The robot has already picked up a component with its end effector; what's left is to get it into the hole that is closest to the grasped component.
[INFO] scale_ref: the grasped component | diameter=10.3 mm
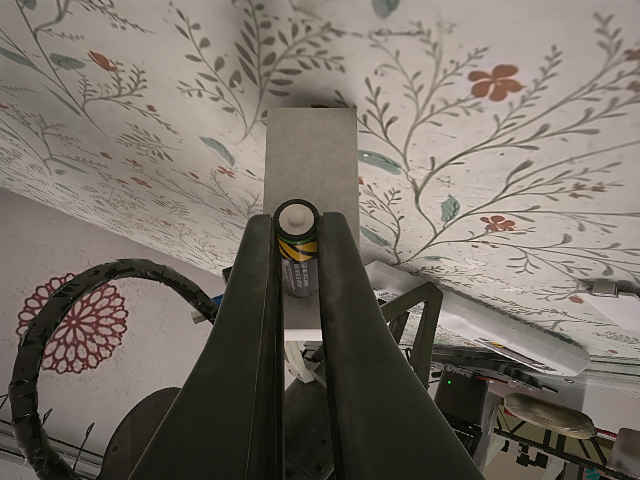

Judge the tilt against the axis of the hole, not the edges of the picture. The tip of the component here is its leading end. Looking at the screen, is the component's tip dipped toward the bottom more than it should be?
Yes
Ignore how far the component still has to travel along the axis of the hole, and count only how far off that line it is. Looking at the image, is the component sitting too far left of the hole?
No
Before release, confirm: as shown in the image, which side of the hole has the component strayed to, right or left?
Right
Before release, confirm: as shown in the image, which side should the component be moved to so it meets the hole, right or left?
Left
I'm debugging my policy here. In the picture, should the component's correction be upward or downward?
Upward
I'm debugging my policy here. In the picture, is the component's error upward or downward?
Downward
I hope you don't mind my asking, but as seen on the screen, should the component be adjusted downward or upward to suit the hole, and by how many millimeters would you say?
Upward, 2.7 mm
